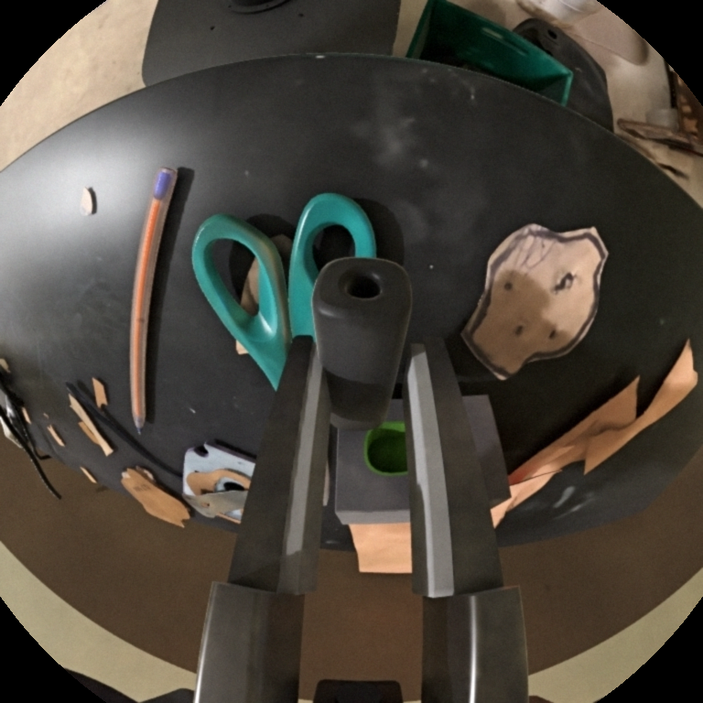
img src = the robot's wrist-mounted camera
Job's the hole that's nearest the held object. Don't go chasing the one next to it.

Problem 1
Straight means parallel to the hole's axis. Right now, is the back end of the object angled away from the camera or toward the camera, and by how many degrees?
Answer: Toward the camera, 5 degrees

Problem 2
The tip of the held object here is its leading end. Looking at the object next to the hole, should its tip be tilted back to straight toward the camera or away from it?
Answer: Its tip should be tilted back toward the camera.

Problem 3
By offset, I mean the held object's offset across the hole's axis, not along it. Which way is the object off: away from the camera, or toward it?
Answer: away

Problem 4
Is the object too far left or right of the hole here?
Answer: left

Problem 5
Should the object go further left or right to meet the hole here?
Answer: right

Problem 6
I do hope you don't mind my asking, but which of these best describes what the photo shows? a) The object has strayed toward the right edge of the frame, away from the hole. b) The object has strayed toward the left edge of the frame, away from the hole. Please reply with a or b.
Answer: b

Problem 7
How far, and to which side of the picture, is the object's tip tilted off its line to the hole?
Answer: 4° to the left

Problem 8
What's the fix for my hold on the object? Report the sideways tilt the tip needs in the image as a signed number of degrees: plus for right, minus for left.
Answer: 4°

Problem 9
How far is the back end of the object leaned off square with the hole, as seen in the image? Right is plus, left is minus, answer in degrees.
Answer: 4°
